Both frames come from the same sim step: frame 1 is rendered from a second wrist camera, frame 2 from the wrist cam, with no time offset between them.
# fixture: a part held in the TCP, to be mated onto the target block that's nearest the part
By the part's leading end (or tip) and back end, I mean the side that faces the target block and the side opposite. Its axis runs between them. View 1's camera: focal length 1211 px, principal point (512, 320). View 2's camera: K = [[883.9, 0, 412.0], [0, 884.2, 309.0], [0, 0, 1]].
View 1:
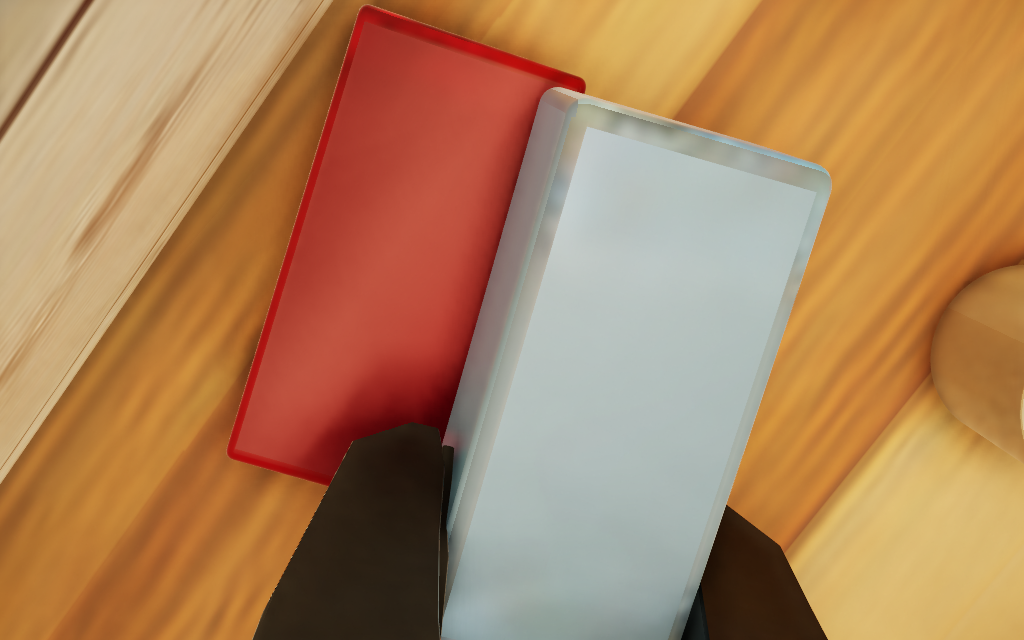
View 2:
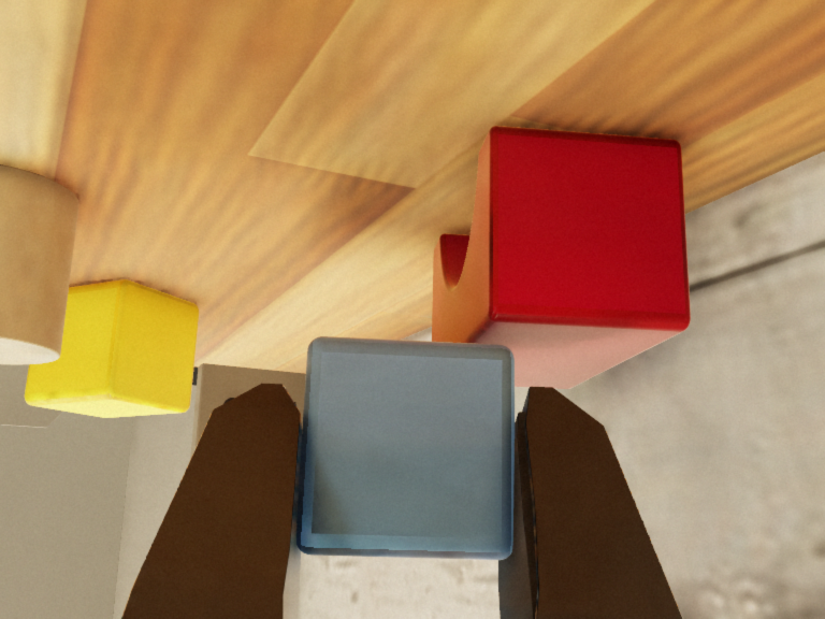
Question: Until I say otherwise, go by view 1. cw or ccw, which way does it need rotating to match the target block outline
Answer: cw
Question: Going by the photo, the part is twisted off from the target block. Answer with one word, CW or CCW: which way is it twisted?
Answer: CCW
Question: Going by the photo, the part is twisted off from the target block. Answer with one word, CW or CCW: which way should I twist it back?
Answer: CW
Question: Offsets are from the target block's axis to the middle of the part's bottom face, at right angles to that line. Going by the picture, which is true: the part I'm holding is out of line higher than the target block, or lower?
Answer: lower
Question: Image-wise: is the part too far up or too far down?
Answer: Too far down
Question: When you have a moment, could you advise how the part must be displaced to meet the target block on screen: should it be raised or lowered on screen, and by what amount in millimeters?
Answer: Raised, 9 mm
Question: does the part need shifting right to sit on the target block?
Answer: no
